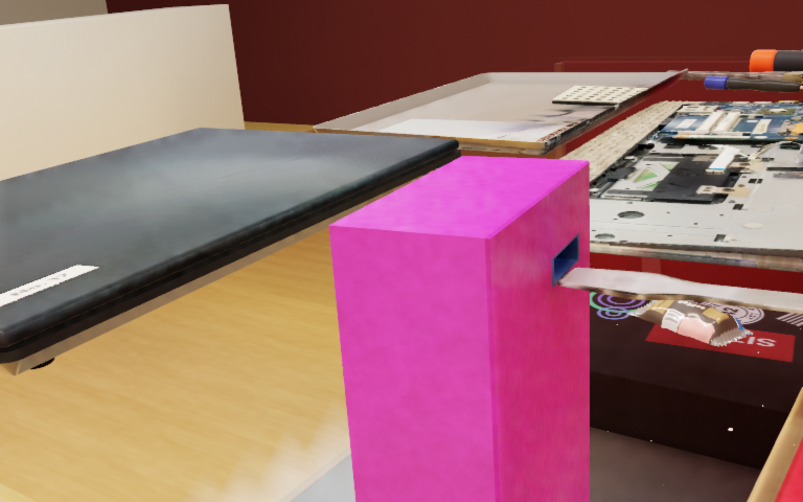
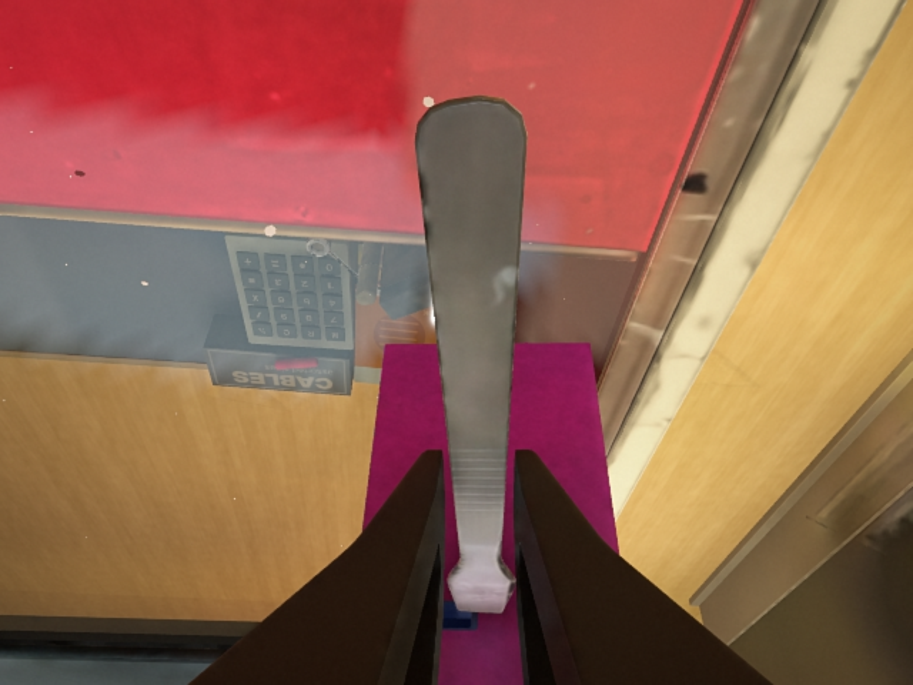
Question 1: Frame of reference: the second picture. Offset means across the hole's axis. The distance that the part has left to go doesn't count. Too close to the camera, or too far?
Too close.
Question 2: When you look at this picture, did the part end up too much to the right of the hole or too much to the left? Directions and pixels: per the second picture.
right
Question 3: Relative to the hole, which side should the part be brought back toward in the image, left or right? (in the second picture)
Left
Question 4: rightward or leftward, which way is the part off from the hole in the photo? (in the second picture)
rightward
